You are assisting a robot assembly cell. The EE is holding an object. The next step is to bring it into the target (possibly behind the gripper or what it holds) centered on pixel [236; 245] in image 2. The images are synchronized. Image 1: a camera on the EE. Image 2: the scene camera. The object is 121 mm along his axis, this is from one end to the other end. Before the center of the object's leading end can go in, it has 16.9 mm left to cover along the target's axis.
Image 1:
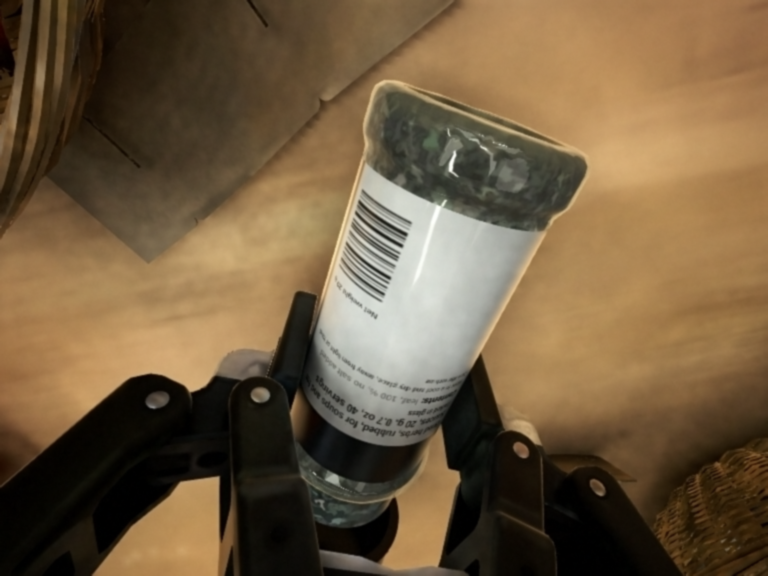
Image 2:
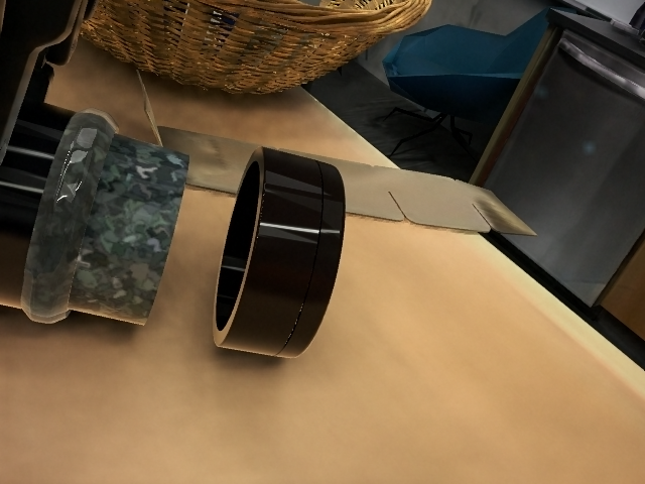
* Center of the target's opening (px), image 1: (335, 501)
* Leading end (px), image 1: (339, 468)
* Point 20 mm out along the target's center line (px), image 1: (349, 465)
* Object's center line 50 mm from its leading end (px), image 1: (383, 362)
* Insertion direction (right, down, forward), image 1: [-0.30, 0.85, 0.43]
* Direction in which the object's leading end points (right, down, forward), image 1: [-0.31, 0.83, 0.47]
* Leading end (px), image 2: (165, 239)
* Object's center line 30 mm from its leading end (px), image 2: (32, 205)
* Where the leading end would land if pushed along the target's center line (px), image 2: (235, 253)
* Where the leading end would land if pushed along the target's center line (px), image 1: (327, 498)
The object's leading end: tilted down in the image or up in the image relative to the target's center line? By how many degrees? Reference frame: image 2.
Down, 2.6°
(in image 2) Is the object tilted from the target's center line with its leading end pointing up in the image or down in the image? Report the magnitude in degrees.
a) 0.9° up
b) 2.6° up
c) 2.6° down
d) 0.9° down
c
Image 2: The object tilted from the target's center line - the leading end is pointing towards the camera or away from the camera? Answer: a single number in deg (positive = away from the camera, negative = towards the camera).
+0.8
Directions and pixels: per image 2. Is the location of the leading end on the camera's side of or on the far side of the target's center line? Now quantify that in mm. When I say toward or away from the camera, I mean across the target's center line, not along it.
Camera's side, 2 mm
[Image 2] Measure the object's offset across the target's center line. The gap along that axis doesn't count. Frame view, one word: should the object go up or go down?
up
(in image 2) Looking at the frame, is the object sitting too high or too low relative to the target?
Too low
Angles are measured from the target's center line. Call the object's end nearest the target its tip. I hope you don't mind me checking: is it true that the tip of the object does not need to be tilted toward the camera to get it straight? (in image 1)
No
